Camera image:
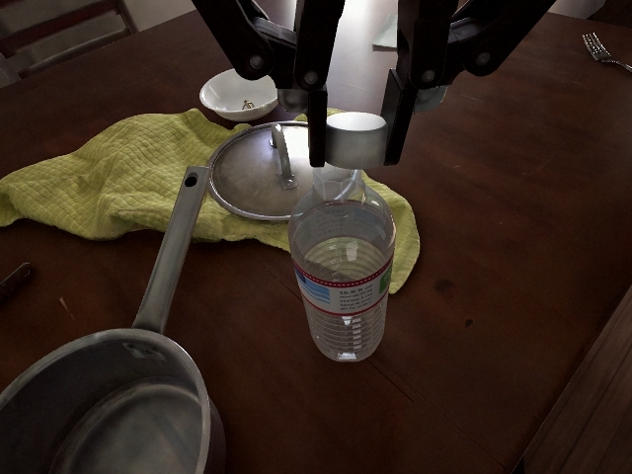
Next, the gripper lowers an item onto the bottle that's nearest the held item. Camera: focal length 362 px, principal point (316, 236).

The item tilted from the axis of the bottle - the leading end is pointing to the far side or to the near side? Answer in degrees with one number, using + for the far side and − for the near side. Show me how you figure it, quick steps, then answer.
Leading end at (353, 156)
10 mm back along its center line: (355, 135)
If it were straight, that would be at (353, 138)
The difference has a component of 3.8 px to the far side
At about 1.35 px/mm, that's 3.8 / 1.35 = 2.8 mm
Its rear end leans asin(2.8 / 10) = 16° that way, so its leading end points to the near side
Final answer: -16
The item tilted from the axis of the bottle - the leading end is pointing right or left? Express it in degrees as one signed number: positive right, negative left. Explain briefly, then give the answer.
Leading end at (353, 156)
10 mm back along its center line: (355, 135)
If it were straight, that would be at (353, 138)
The difference has a component of 1.8 px right
At about 2.24 px/mm, that's 1.8 / 2.24 = 0.8 mm
Its rear end leans asin(0.8 / 10) = 5° that way, so its leading end points left
Final answer: -5
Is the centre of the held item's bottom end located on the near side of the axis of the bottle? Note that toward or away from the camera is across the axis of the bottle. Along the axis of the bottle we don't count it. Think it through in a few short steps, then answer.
Leading end at (353, 156), bottle at (337, 167)
Gap along the axis ≈ 8.2 mm
Pushed straight on, it lands at (353, 170)
Its miss has a component of 3.8 px to the near side
Scale that way ≈ 1.35 px/mm
Offset = 3.8 / 1.35 = 2.8 mm
Final answer: yes
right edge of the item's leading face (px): (385, 157)
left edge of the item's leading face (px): (321, 155)
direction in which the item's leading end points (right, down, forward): [0.00, 0.82, 0.57]
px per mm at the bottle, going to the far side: 1.3
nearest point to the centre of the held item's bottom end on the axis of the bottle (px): (336, 153)
